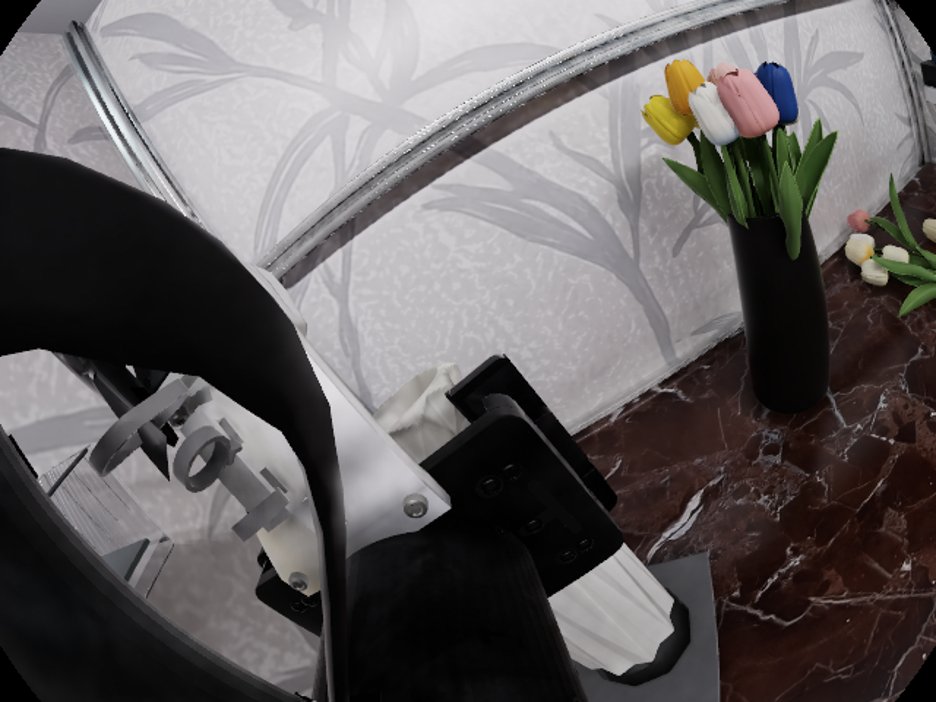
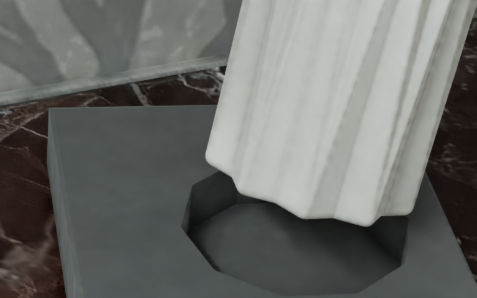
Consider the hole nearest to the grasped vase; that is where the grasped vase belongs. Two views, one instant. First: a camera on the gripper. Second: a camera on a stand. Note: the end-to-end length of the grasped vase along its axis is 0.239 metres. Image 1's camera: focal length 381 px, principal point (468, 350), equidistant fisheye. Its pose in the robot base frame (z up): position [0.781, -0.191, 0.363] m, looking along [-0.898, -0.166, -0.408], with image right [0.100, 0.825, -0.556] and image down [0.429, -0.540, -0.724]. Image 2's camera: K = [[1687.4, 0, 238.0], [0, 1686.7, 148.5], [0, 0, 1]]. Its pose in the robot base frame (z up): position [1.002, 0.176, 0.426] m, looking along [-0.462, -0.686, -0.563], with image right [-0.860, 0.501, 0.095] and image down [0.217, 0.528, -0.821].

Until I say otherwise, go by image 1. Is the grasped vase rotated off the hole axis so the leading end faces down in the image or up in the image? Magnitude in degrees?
Down, 12°
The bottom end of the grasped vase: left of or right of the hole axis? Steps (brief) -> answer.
Leading end at (625, 626), hole at (636, 634)
Gap along the axis ≈ 18.1 mm
Pushed straight in, it lands at (631, 630)
Its miss has a component of 4.3 px left
Scale that way ≈ 1.26 px/mm
Offset = 4.3 / 1.26 = 3.4 mm
Final answer: Left
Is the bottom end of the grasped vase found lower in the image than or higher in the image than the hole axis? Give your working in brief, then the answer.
Leading end at (625, 626), hole at (636, 634)
Gap along the axis ≈ 18.1 mm
Pushed straight in, it lands at (631, 630)
Its miss has a component of 5.0 px up in the image
Scale that way ≈ 1.11 px/mm
Offset = 5.0 / 1.11 = 4.5 mm
Final answer: Higher
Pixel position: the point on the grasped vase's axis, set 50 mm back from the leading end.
(596, 603)
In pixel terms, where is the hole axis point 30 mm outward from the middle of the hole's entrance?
(627, 627)
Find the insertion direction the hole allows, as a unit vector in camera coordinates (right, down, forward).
[0.56, 0.72, 0.41]
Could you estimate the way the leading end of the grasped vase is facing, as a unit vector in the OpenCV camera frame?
[0.64, 0.74, 0.18]
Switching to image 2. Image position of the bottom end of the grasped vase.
(309, 177)
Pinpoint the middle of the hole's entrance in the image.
(296, 223)
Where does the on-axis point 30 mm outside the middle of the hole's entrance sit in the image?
(305, 158)
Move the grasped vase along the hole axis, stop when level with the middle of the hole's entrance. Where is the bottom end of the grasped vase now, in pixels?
(303, 216)
